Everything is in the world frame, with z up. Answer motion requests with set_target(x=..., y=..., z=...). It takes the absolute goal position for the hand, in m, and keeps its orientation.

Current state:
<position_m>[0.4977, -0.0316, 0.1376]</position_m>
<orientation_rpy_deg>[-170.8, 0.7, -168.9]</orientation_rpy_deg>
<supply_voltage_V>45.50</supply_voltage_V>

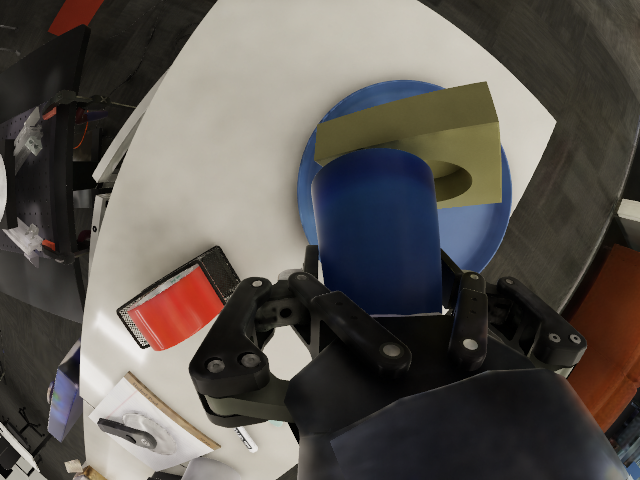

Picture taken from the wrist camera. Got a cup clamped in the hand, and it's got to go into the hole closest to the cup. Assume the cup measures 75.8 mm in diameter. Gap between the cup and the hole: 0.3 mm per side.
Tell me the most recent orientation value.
[-170.8, 0.7, -168.9]
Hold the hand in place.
set_target(x=0.4977, y=-0.0316, z=0.1376)
